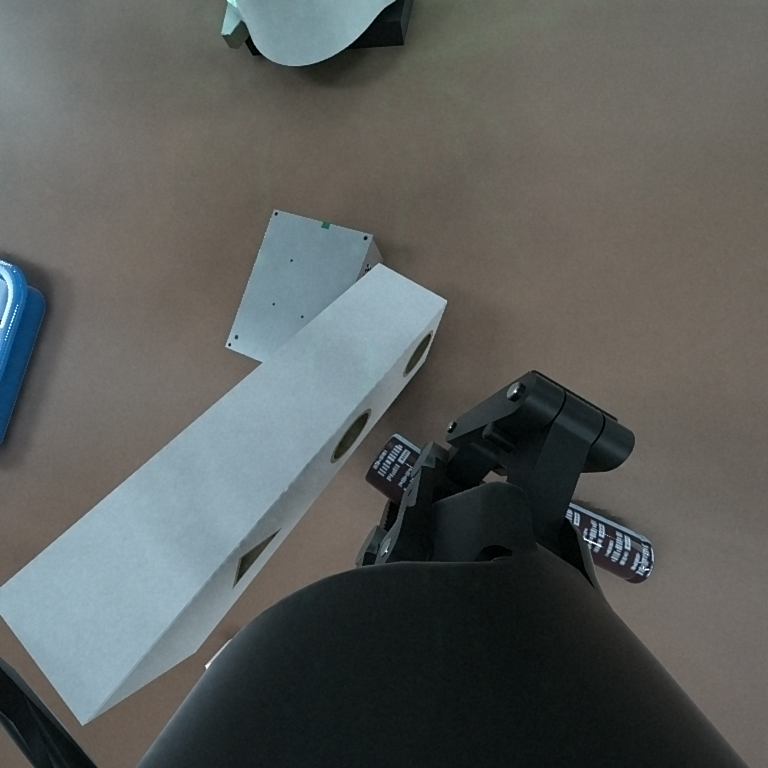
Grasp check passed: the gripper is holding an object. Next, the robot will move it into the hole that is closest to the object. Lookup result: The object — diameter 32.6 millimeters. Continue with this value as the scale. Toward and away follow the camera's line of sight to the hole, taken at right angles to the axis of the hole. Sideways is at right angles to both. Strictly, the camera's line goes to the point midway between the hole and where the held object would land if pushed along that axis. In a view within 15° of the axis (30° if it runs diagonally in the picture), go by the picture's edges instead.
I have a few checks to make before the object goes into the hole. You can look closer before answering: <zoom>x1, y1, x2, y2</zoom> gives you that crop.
<zoom>320, 370, 460, 510</zoom>
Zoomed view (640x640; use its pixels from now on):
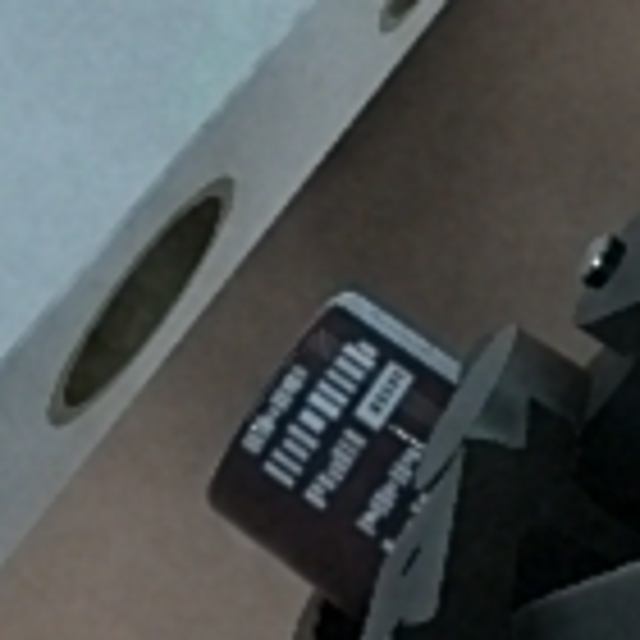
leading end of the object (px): (275, 393)
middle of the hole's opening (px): (146, 300)
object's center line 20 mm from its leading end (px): (405, 487)
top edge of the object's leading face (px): (346, 288)
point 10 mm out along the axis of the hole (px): (205, 344)
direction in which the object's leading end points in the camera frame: [-0.82, -0.53, 0.23]
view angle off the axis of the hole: 78°
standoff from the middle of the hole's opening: 21.6 mm
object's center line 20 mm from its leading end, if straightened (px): (405, 488)
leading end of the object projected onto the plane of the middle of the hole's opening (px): (142, 296)
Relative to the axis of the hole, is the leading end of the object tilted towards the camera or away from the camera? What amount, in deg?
away, 1°
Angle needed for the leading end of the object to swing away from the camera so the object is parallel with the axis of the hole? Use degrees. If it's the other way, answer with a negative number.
-1
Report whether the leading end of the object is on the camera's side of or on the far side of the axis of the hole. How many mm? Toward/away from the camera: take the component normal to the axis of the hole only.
Can't tell exactly from this view: somewhere between 11.0 mm to the camera's side and 1.0 mm to the far side. I'd look again from closer, or from another side.
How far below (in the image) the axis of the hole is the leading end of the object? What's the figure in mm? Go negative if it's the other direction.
-0.2
